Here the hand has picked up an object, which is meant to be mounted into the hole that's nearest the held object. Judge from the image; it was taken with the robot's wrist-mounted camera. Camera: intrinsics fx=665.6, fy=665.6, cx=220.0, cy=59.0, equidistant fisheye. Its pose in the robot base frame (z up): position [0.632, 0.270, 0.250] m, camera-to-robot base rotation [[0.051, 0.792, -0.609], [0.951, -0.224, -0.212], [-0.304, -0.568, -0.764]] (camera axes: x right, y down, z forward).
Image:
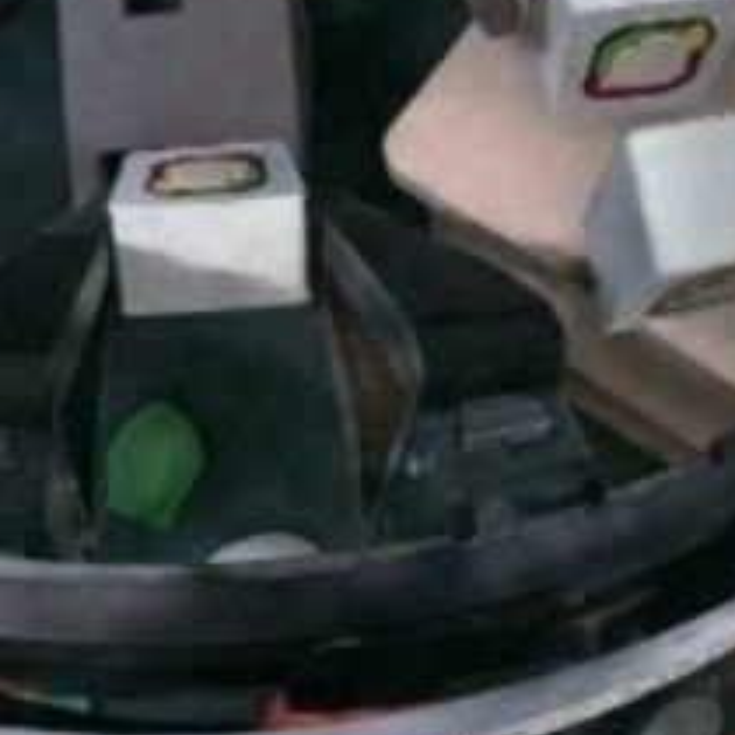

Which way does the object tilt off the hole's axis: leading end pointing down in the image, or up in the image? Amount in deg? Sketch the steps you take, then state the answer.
Leading end at (208, 191)
30 mm back along its center line: (210, 244)
If it were straight, that would be at (207, 209)
The difference has a component of 35.3 px down in the image
At about 5.13 px/mm, that's 35.3 / 5.13 = 6.9 mm
Its rear end leans asin(6.9 / 30) = 13° that way, so its leading end points up in the image
So: 13° up
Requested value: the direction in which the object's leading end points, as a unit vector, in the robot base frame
[-0.72, -0.20, -0.66]
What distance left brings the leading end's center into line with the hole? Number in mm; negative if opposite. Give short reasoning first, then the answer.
Leading end at (208, 191), hole at (166, 189)
Gap along the axis ≈ 37.0 mm
Pushed straight in, it lands at (210, 176)
Its miss has a component of 44.0 px right
Scale that way ≈ 3.45 px/mm
Offset = 44.0 / 3.45 = 12.8 mm
So: 12.8
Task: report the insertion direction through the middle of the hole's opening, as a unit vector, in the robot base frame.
[-0.54, -0.24, -0.81]
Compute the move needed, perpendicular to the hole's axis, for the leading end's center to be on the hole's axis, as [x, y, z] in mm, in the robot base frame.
[2.7, -12.9, 2.0]
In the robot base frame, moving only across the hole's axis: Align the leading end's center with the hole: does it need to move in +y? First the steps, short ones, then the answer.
Move right ≈ -12.7 mm, along [0.05, 0.95, -0.31]
Move down in the image ≈ 3.9 mm, along [0.84, -0.21, -0.50]
y: -12.7 × 0.95 + 3.9 × -0.21 = -12.9 mm
So: no
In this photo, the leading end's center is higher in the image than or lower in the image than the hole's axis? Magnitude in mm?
3.9 mm higher
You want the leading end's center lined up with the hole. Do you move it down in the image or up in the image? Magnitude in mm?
3.9 mm down
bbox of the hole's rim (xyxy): [96, 141, 236, 235]
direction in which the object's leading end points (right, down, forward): [-0.03, -0.15, 0.99]
